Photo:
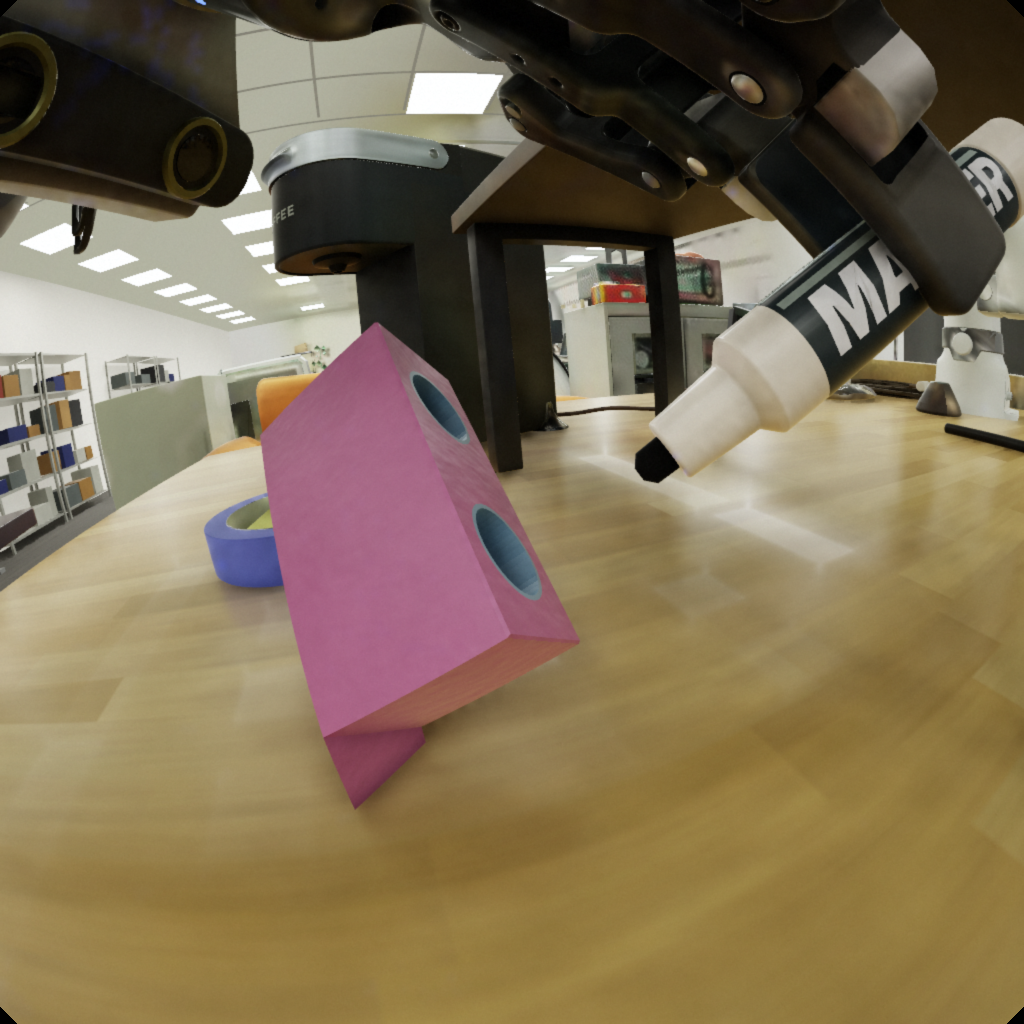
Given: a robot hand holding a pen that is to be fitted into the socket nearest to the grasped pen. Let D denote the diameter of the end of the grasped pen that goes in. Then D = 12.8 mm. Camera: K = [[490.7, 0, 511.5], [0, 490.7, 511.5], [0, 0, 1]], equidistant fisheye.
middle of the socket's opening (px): (508, 550)
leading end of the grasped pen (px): (639, 474)
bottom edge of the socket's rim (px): (536, 593)
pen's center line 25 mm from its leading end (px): (762, 376)
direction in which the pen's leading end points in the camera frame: [-0.75, 0.60, 0.28]
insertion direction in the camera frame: [-0.79, 0.55, 0.26]
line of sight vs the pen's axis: 88°
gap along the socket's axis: 26.2 mm
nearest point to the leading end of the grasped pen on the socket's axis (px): (633, 466)
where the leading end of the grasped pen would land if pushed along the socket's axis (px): (504, 564)
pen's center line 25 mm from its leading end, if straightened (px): (767, 385)
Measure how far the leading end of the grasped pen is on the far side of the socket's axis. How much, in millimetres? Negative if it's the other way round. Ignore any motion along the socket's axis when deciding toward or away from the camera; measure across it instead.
-5.9
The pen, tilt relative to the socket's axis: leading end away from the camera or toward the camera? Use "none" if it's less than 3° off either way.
none
